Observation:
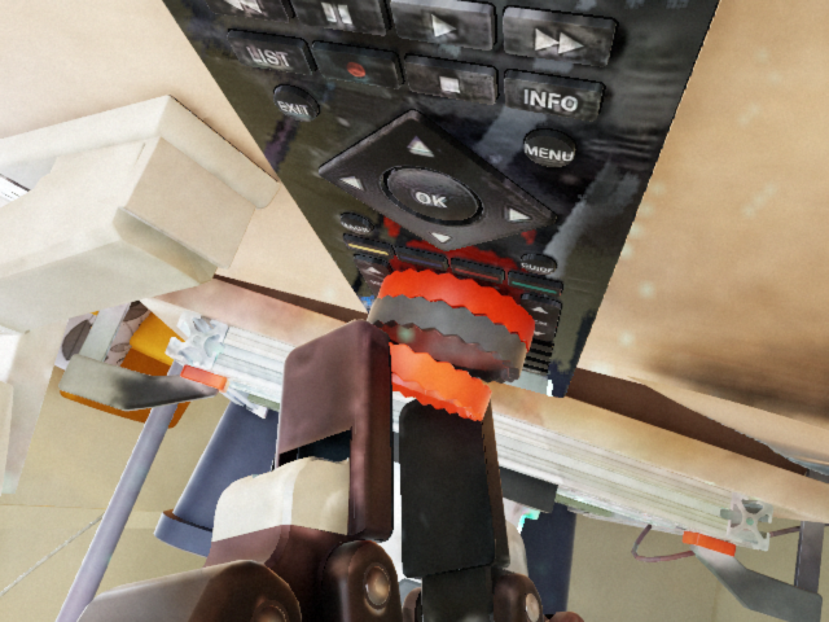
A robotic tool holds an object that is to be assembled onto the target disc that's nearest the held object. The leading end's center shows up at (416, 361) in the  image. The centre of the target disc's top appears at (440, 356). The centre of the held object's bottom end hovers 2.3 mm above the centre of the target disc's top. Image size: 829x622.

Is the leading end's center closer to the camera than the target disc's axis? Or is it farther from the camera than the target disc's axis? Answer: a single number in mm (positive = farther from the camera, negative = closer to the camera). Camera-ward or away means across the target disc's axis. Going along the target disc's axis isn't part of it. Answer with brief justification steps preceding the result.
Leading end at (416, 361), target disc at (440, 356)
Gap along the axis ≈ 2.3 mm
Pushed straight on, it lands at (419, 351)
Its miss has a component of 1.4 px farther from the camera
Scale that way ≈ 1.11 px/mm
Offset = 1.4 / 1.11 = 1.3 mm
Answer: 1.3
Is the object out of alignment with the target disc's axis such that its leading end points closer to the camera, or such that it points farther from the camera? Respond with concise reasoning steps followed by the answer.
Leading end at (416, 361)
10 mm back along its center line: (398, 407)
If it were straight, that would be at (401, 408)
The difference has a component of 0.5 px farther from the camera
At about 0.65 px/mm, that's 0.5 / 0.65 = 0.8 mm
Its tail end leans asin(0.8 / 10) = 5° that way, so its leading end points closer to the camera
Answer: Closer
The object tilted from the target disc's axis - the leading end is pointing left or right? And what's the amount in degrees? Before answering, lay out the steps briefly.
Leading end at (416, 361)
10 mm back along its center line: (398, 407)
If it were straight, that would be at (401, 408)
The difference has a component of 3.5 px left
At about 4.98 px/mm, that's 3.5 / 4.98 = 0.7 mm
Its tail end leans asin(0.7 / 10) = 4° that way, so its leading end points right
Answer: 4 degrees right
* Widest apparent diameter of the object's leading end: 163 px
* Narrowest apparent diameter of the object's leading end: 22 px
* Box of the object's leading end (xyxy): [342, 328, 492, 392]
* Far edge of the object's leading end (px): (415, 371)
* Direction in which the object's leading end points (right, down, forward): [0.37, -0.91, 0.21]
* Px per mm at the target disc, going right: 4.9
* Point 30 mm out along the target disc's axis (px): (394, 503)
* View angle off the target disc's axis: 77 degrees
